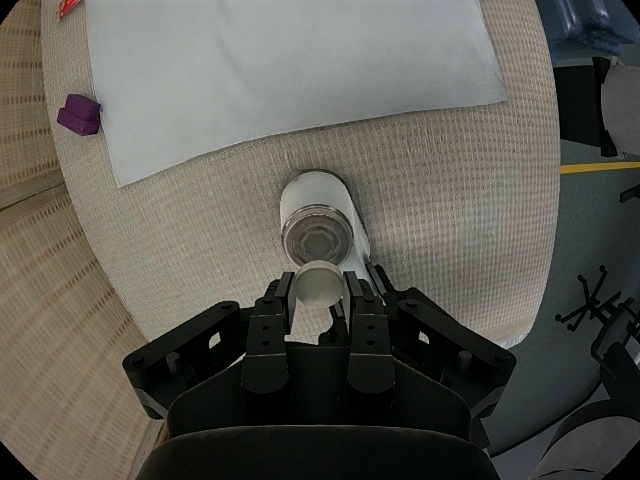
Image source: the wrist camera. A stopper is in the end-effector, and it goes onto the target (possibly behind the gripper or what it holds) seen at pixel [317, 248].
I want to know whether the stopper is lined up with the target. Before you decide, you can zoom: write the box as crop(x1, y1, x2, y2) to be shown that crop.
crop(270, 210, 390, 330)
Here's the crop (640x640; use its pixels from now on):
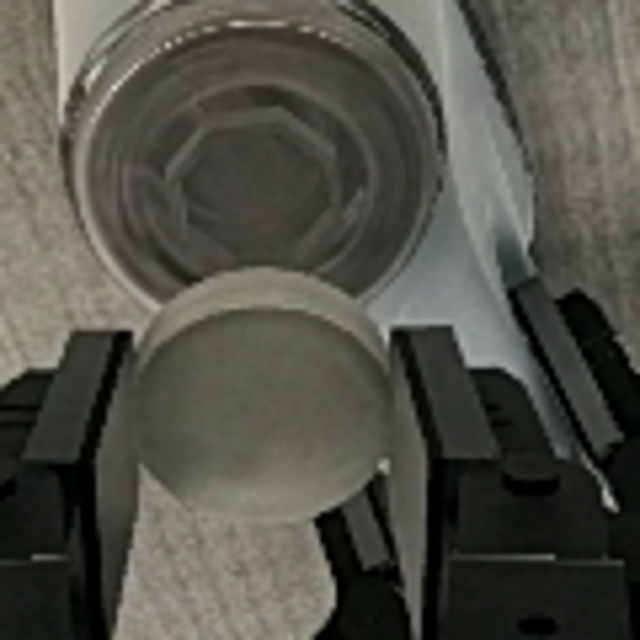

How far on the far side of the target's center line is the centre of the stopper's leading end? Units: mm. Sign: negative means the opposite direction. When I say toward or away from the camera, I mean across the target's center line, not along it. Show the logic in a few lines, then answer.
Leading end at [262, 382], target at [255, 204]
Gap along the axis ≈ 33.1 mm
Pushed straight on, it lands at [257, 249]
Its miss has a component of 45.3 px farther from the camera
Scale that way ≈ 6.56 px/mm
Offset = 45.3 / 6.56 = 6.9 mm
Final answer: +6.9

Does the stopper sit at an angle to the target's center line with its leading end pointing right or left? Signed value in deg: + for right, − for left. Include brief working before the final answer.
Leading end at [262, 382]
10 mm back along its center line: [262, 431]
If it were straight, that would be at [264, 431]
The difference has a component of 1.3 px left
At about 9.06 px/mm, that's 1.3 / 9.06 = 0.1 mm
Its back end leans asin(0.1 / 10) = 1° that way, so its leading end points right
Final answer: +1
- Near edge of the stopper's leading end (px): [257, 268]
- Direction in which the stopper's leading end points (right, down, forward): [-0.01, -0.40, 0.92]
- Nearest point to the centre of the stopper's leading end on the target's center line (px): [260, 331]
